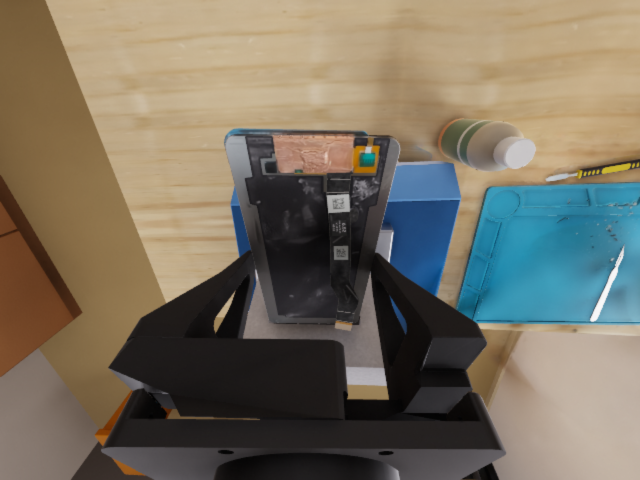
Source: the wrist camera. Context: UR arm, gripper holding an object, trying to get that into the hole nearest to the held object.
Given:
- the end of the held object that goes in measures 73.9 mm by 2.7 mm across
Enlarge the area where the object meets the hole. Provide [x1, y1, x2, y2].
[190, 100, 460, 370]
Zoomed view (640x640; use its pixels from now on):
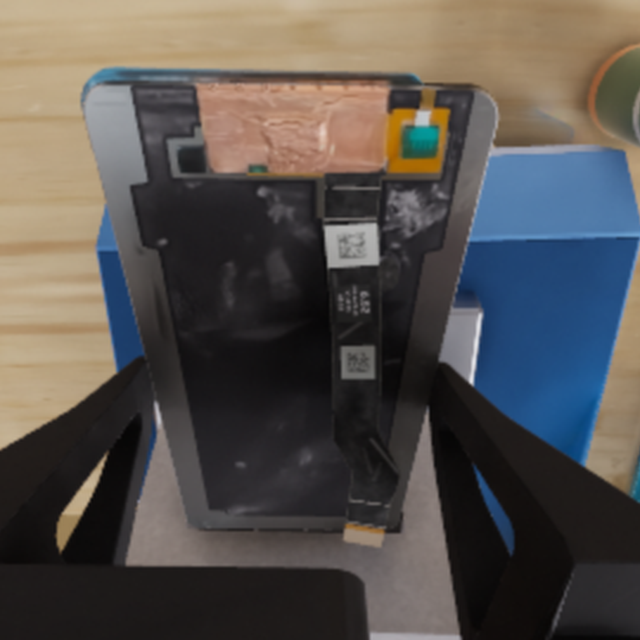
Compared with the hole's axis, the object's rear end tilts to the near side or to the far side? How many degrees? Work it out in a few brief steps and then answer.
Leading end at (292, 526)
50 mm back along its center line: (292, 444)
If it were straight, that would be at (280, 444)
The difference has a component of 1.8 px to the near side
At about 2.8 px/mm, that's 1.8 / 2.8 = 0.6 mm
Its rear end leans asin(0.6 / 50) = 1° that way, so its leading end points to the far side
=> Near side, 1°
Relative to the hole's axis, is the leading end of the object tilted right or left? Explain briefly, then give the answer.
Leading end at (292, 526)
50 mm back along its center line: (292, 444)
If it were straight, that would be at (280, 444)
The difference has a component of 12.5 px right
At about 3.38 px/mm, that's 12.5 / 3.38 = 3.7 mm
Its rear end leans asin(3.7 / 50) = 4° that way, so its leading end points left
=> Left
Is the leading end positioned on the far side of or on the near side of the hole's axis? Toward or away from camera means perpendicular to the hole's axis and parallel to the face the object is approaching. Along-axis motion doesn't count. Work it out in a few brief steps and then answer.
Leading end at (292, 526), hole at (293, 520)
Gap along the axis ≈ 4.7 mm
Pushed straight in, it lands at (293, 533)
Its miss has a component of 11.8 px to the near side
Scale that way ≈ 2.56 px/mm
Offset = 11.8 / 2.56 = 4.6 mm
=> Near side
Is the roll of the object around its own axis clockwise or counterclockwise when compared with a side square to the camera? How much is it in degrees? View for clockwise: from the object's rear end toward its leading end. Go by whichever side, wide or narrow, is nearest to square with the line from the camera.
Clockwise, 1°
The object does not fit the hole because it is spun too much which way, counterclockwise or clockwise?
counterclockwise
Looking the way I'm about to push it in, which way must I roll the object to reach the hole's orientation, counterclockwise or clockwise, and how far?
Clockwise, 2°.
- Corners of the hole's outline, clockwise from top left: (188, 508), (403, 512), (404, 533), (184, 529)
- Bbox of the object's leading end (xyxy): [194, 521, 389, 531]
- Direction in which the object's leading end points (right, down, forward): [-0.02, 0.71, 0.70]
